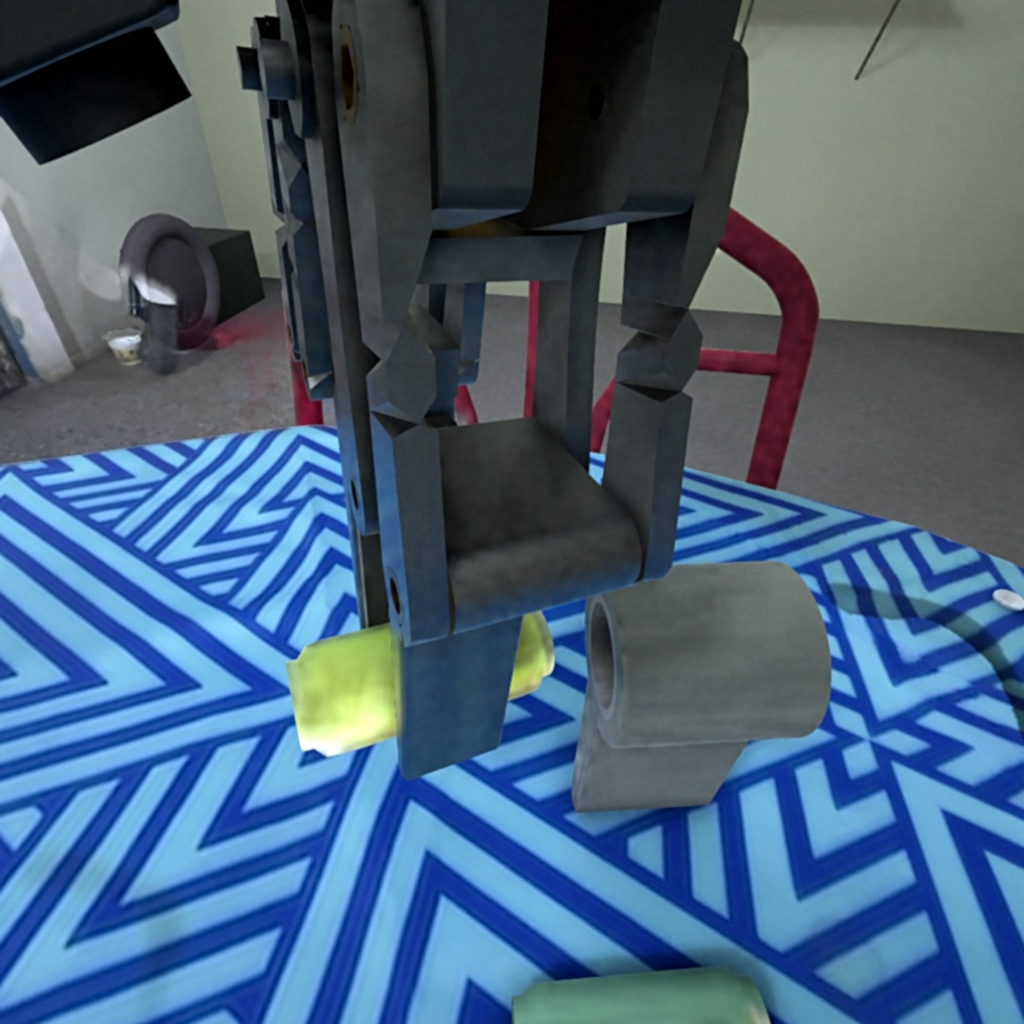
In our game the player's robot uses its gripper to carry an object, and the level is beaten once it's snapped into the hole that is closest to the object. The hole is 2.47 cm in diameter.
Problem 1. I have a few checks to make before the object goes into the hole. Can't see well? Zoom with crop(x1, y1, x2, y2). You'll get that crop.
crop(190, 490, 650, 950)
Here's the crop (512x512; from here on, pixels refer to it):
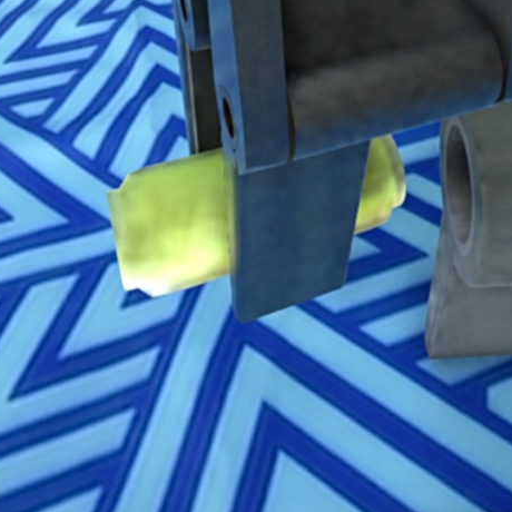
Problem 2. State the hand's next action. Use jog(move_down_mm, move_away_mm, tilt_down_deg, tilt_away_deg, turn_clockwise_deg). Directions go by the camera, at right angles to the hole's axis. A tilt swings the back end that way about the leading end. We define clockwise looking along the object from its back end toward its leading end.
jog(4.7, -3.4, -12, 16, 0)
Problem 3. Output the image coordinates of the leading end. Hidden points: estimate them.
[385, 164]
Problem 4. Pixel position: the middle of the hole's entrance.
[457, 183]
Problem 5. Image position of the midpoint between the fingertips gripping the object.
[263, 218]
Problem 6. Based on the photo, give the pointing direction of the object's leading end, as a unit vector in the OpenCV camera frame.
[0.91, -0.17, 0.38]
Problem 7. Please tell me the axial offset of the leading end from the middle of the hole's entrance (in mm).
14.8 mm
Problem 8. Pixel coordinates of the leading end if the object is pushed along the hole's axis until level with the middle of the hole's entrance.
[452, 161]
